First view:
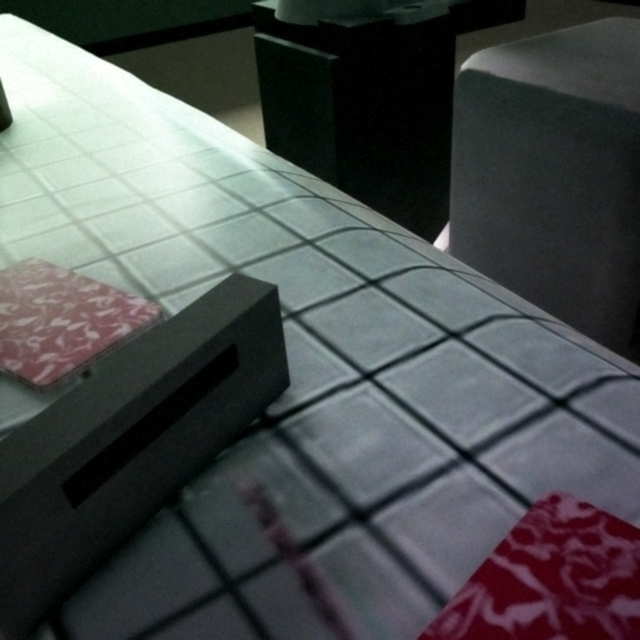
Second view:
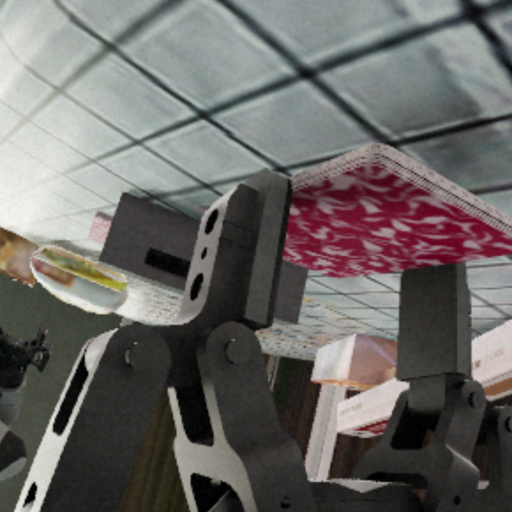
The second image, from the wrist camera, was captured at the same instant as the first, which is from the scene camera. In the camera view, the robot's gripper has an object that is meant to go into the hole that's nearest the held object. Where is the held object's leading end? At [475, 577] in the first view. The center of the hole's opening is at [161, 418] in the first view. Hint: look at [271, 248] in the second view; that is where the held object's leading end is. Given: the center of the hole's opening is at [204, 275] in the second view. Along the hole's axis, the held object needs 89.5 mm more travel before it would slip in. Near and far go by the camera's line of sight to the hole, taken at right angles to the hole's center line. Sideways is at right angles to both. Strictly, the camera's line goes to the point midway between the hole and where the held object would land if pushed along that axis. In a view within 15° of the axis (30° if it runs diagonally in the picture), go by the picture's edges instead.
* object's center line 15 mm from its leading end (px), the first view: [545, 621]
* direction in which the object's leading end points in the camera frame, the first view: [-0.72, -0.32, 0.62]
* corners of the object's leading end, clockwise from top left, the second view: [204, 213], [334, 266], [332, 278], [201, 226]
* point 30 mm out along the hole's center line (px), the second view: [219, 267]
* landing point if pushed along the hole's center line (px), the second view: [210, 278]
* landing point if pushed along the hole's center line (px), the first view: [151, 425]

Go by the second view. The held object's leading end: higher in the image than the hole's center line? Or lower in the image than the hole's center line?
lower

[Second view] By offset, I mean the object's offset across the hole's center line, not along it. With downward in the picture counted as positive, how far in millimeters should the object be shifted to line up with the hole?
-2.8 mm

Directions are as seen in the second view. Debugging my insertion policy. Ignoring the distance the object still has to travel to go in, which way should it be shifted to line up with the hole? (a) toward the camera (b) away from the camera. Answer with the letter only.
a

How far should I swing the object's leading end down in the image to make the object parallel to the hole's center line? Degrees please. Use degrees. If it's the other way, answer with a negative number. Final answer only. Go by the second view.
+8

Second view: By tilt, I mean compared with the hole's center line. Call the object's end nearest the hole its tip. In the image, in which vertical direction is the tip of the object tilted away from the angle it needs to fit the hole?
Up

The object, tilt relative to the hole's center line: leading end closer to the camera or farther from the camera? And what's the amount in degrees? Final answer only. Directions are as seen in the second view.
closer, 6°

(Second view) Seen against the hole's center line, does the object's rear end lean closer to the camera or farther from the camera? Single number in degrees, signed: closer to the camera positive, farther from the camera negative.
-6

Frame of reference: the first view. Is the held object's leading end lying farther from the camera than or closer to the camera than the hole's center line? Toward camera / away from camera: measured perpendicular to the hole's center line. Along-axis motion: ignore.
closer

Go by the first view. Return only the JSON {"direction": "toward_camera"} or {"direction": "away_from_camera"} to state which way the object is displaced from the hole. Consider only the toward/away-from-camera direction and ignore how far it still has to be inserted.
{"direction": "toward_camera"}

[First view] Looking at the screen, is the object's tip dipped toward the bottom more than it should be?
No

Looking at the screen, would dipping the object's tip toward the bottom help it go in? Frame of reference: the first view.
Yes
